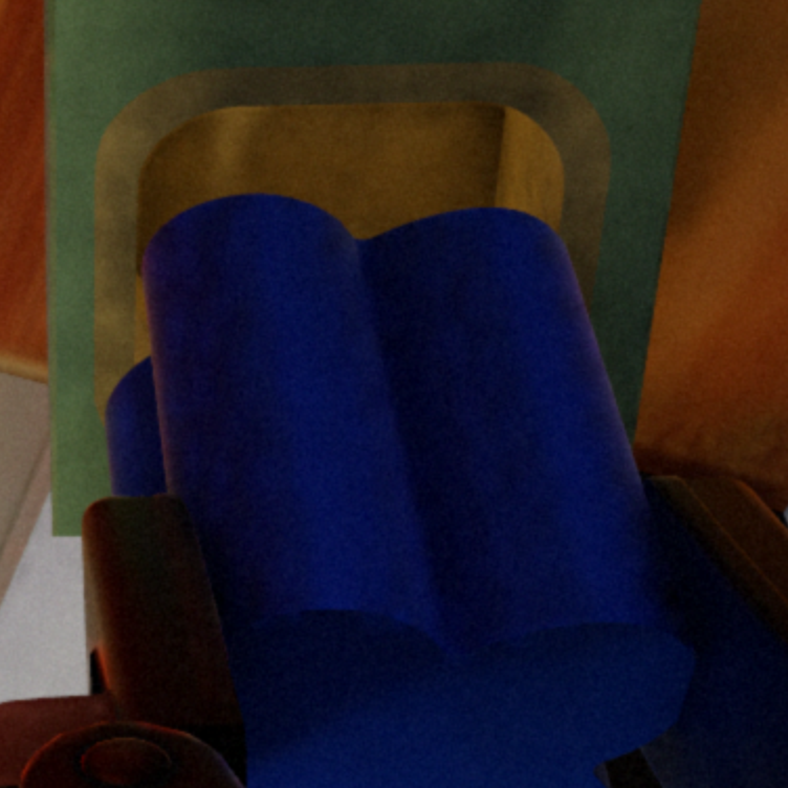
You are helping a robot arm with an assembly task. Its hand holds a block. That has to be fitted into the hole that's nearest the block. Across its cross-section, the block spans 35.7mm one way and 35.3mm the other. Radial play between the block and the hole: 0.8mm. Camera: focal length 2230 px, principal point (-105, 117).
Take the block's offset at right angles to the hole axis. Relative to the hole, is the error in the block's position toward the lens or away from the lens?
Toward the lens
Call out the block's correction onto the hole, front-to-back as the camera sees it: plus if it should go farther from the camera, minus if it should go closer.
+2.5 mm
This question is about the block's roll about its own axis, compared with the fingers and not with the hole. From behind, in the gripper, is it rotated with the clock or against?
with
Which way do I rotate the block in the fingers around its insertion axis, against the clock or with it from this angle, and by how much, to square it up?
Against the clock, 9°
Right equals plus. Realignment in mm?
2.4 mm
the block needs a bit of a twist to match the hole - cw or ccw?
ccw
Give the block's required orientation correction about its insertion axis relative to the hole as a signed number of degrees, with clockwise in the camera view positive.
-8°
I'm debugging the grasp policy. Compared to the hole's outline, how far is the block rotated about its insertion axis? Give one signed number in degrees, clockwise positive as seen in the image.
8°
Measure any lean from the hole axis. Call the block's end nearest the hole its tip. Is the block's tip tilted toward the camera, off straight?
Yes.
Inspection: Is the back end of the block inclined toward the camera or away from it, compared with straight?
The back end is inclined 13° away from the camera.
